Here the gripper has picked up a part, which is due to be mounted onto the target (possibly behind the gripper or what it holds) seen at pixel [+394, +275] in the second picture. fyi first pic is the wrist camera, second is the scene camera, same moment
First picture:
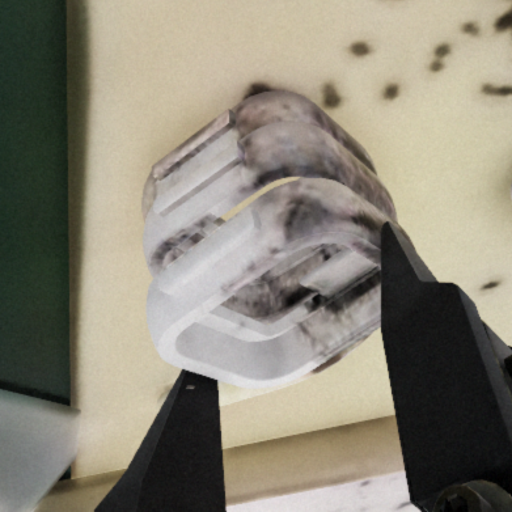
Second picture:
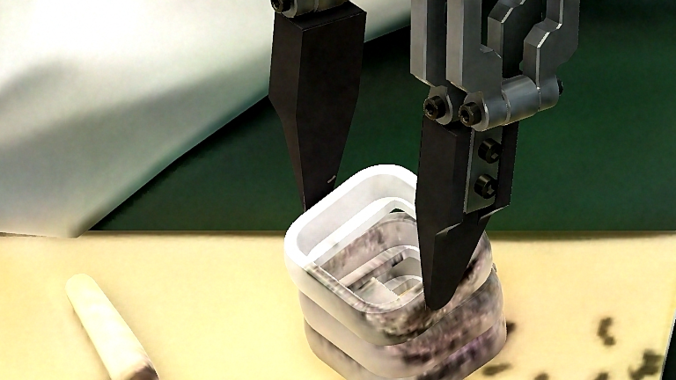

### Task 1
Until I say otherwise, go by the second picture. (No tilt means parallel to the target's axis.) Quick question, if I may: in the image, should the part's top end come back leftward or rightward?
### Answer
It should come back 4° rightward.
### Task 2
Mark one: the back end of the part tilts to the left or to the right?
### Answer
left
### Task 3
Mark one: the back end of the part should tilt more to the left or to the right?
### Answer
right
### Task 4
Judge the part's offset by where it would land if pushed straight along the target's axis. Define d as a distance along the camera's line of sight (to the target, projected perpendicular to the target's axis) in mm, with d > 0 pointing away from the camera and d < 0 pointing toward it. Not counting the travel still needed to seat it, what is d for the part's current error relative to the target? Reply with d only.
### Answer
-1
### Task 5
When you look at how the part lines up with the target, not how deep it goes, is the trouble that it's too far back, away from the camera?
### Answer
No
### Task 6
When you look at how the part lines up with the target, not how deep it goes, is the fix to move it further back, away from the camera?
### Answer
Yes
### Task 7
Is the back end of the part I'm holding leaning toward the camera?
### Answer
Yes.
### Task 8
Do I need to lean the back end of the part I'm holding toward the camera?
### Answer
No.
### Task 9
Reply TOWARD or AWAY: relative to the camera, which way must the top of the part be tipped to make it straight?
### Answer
AWAY
